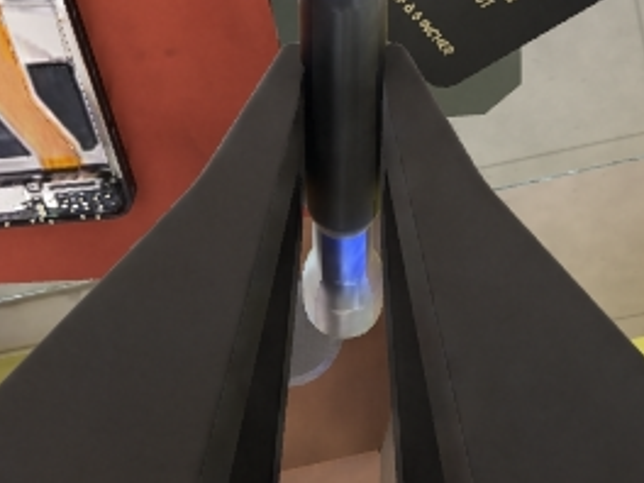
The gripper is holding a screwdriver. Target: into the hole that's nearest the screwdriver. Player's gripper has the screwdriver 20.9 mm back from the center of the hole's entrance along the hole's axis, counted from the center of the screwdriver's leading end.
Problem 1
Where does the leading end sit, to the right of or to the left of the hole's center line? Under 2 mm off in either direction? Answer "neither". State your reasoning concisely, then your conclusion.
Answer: Leading end at (343, 299), hole at (289, 326)
Gap along the axis ≈ 20.9 mm
Pushed straight in, it lands at (343, 380)
Its miss has a component of 52.3 px to the right
Scale that way ≈ 5.81 px/mm
Offset = 52.3 / 5.81 = 9.0 mm
Final answer: Right
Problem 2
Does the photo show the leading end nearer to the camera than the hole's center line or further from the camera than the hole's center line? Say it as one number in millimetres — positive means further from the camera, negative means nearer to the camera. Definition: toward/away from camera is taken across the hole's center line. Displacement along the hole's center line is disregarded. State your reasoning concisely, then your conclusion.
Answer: Leading end at (343, 299), hole at (289, 326)
Gap along the axis ≈ 20.9 mm
Pushed straight in, it lands at (343, 380)
Its miss has a component of 57.9 px nearer to the camera
Scale that way ≈ 6.34 px/mm
Offset = 57.9 / 6.34 = 9.1 mm
Final answer: -9.1
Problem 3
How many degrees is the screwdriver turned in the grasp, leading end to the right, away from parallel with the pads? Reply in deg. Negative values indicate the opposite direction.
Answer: 1
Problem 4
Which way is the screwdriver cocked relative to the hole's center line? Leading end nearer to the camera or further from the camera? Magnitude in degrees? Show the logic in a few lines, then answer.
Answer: Leading end at (343, 299)
50 mm back along its center line: (342, 51)
If it were straight, that would be at (342, 49)
The difference has a component of 1.6 px nearer to the camera
At about 5.55 px/mm, that's 1.6 / 5.55 = 0.3 mm
Its rear end leans asin(0.3 / 50) = 0° that way
Final answer: 0°
